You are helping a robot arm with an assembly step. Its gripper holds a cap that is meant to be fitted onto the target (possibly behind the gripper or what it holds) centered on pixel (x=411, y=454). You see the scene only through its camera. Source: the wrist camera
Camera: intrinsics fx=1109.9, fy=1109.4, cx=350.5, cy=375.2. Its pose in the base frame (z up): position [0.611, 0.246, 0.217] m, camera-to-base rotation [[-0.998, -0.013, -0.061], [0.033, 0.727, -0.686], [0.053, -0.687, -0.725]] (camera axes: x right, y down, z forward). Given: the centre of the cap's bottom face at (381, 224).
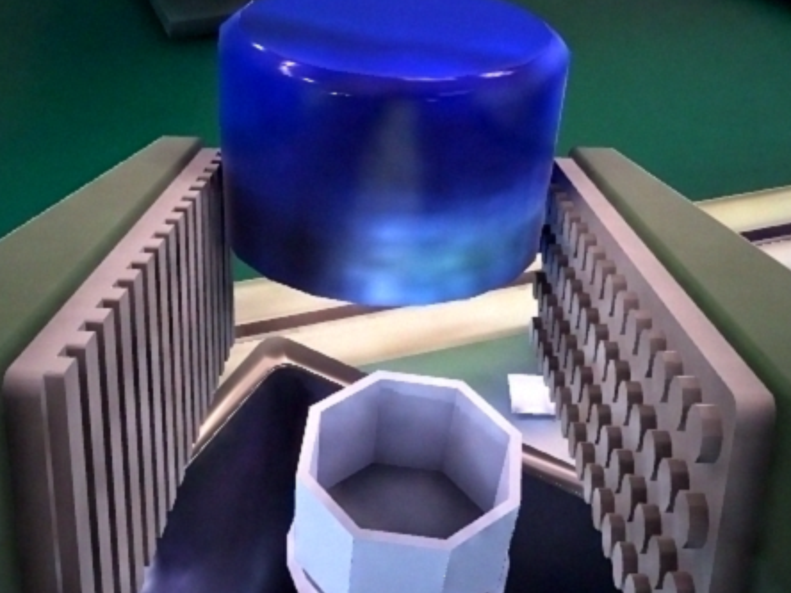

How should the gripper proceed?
Tilt the cap's back end 12 deg toward the viewer, pivoting on its bottom. Move the cap 6.6 mm to the right and 7.1 mm toward the viewer. Then guide it straight on.
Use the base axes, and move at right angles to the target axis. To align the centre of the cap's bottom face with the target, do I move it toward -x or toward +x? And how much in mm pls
-x, 5.5 mm
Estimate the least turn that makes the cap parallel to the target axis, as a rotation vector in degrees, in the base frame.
[-12, 0, 0]
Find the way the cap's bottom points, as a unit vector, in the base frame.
[0.00, 0.21, -0.98]
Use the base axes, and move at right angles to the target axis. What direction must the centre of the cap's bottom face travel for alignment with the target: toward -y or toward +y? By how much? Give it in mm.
+y, 7.9 mm
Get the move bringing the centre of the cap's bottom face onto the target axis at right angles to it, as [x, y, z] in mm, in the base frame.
[-5.5, 7.9, 0.0]
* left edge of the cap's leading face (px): (224, 210)
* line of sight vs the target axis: 40 deg
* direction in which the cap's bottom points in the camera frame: [-0.05, 0.82, 0.57]
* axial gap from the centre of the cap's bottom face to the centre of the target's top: 29.4 mm
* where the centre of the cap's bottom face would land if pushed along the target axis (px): (364, 405)
